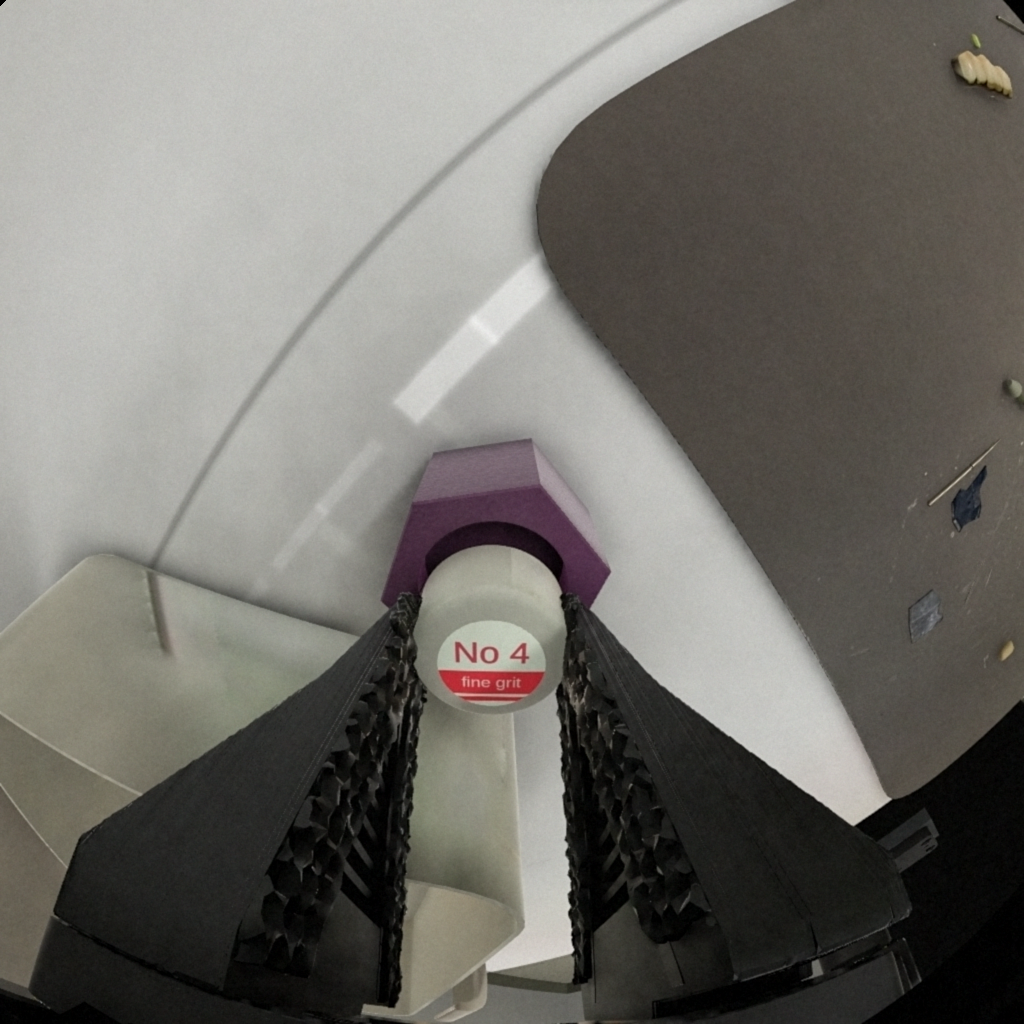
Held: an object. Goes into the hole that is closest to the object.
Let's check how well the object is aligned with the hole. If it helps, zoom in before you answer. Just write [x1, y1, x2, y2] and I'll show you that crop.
[360, 460, 620, 720]
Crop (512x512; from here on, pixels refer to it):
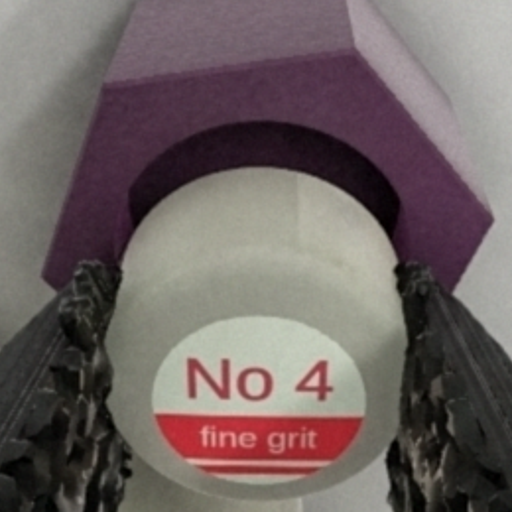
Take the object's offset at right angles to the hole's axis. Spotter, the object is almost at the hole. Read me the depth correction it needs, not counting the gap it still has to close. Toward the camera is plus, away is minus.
+3.4 mm
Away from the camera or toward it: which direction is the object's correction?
Toward the camera.
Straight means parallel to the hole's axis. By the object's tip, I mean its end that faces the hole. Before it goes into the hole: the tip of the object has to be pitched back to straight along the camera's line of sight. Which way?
Toward the lens
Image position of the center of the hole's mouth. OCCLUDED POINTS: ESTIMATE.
(262, 255)
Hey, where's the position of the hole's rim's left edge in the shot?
(114, 249)
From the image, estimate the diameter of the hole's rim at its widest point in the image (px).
296 px
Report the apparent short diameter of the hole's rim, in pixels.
247 px
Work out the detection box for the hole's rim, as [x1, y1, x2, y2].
[114, 121, 410, 368]
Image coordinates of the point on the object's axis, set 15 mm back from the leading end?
(257, 375)
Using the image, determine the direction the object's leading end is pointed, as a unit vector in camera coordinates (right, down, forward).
[-0.02, -0.34, 0.94]
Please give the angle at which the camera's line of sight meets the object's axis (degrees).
31.2°
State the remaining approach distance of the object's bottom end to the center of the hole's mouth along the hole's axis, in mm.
2.6 mm
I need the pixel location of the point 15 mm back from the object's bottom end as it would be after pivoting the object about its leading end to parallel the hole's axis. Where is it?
(257, 385)
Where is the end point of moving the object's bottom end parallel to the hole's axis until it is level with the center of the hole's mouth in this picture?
(260, 281)
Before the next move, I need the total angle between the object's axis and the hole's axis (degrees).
4.5°
